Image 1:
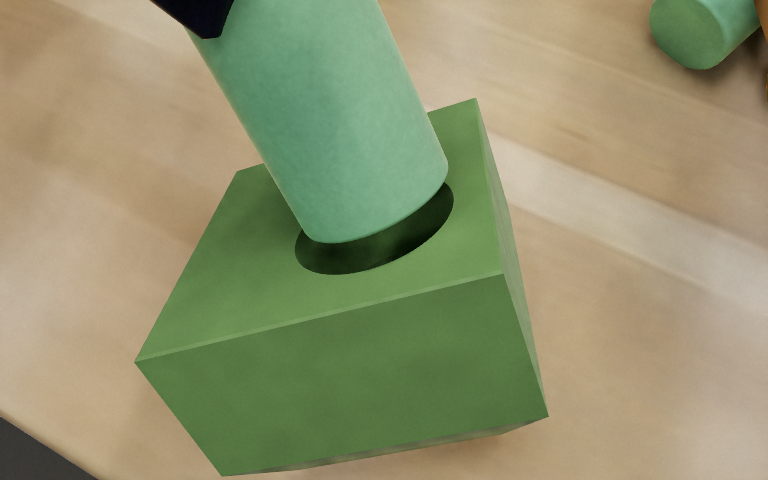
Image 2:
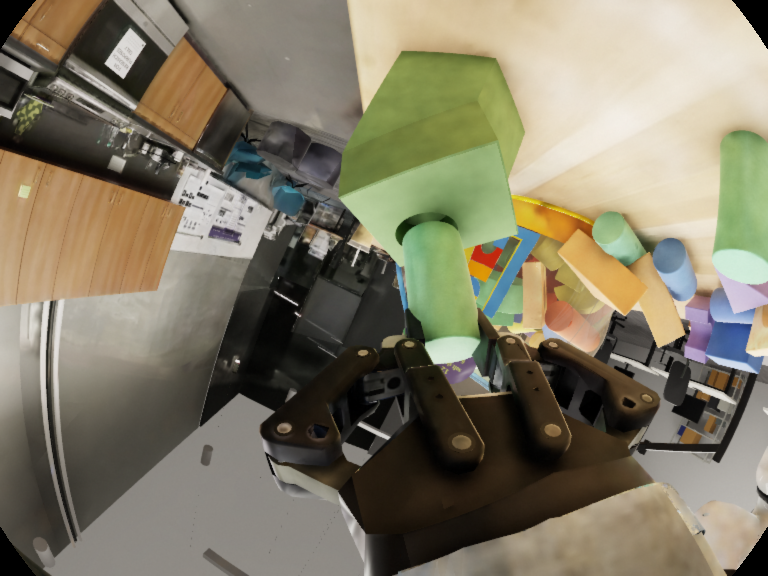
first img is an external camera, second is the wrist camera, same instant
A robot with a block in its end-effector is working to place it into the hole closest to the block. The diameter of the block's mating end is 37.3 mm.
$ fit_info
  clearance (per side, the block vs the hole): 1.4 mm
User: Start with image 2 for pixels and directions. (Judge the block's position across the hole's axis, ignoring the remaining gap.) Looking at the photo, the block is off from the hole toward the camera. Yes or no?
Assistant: No
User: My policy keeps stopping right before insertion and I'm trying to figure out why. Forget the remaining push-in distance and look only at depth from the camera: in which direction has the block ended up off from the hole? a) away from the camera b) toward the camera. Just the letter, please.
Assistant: a
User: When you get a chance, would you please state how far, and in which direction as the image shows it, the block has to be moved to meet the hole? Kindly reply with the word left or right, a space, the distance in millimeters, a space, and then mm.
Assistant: left 2 mm
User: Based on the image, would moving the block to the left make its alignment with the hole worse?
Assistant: No
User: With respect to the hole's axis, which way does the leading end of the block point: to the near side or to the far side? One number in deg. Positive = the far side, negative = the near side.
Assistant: +5.3
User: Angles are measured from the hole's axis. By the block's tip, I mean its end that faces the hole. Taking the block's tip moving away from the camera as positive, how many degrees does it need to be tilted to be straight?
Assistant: -5.3°
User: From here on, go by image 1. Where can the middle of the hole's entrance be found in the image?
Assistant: (372, 220)
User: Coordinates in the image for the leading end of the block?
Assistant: (375, 197)
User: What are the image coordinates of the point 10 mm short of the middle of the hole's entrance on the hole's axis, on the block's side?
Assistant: (357, 185)
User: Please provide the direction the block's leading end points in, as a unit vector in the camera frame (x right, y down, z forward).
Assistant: [0.42, 0.79, 0.46]
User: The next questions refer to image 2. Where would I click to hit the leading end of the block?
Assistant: (431, 241)
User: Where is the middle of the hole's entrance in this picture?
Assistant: (426, 233)
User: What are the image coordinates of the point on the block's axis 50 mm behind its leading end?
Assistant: (441, 311)
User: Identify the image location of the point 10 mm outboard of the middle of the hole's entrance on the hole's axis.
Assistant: (428, 246)
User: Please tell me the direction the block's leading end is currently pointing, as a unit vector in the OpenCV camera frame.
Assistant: [-0.02, -0.83, 0.55]
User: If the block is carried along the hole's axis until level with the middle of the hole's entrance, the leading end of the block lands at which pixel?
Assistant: (430, 235)
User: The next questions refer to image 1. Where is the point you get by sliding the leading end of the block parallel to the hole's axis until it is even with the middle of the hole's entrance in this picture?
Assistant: (383, 214)
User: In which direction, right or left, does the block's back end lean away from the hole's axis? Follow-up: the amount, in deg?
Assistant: left, 4.3 degrees
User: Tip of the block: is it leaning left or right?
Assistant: Right.
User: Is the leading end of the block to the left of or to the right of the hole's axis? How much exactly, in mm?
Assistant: right, 3 mm
